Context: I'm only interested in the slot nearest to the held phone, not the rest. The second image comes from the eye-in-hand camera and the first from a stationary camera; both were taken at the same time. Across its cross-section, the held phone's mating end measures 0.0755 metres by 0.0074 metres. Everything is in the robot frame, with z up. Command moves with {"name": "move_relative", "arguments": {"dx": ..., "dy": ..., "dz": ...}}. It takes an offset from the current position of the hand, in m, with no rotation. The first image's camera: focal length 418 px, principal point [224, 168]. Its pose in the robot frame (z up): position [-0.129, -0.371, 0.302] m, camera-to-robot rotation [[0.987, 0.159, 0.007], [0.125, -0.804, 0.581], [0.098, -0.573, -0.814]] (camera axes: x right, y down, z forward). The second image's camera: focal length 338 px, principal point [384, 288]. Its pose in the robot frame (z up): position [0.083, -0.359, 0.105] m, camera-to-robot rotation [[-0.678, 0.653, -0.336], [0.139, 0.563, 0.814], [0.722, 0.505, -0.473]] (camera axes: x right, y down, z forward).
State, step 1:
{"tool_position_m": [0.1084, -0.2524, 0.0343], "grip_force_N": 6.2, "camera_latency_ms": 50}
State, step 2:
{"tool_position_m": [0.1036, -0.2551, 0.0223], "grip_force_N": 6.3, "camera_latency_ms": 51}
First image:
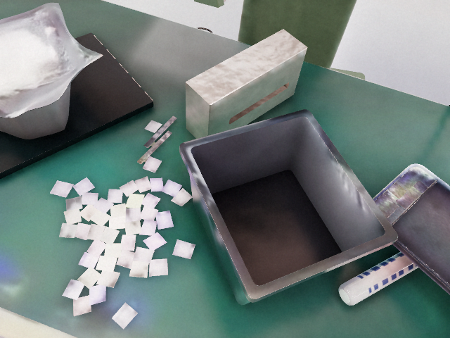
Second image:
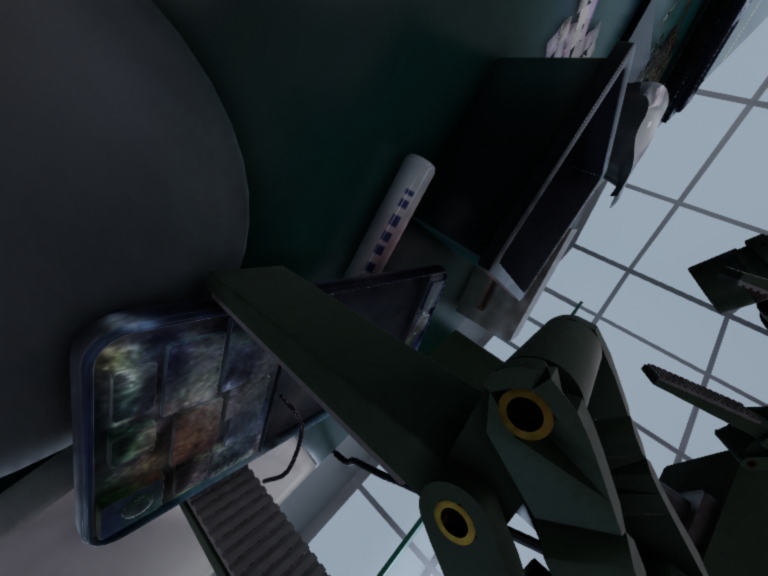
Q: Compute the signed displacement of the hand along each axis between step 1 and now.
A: [-0.0048, -0.0027, -0.0120]
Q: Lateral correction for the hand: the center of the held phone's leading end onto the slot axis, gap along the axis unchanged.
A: {"name": "move_relative", "arguments": {"dx": -0.0109, "dy": -0.0120, "dz": -0.0071}}
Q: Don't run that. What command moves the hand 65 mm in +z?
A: {"name": "move_relative", "arguments": {"dx": 0.0000, "dy": 0.0000, "dz": 0.0650}}
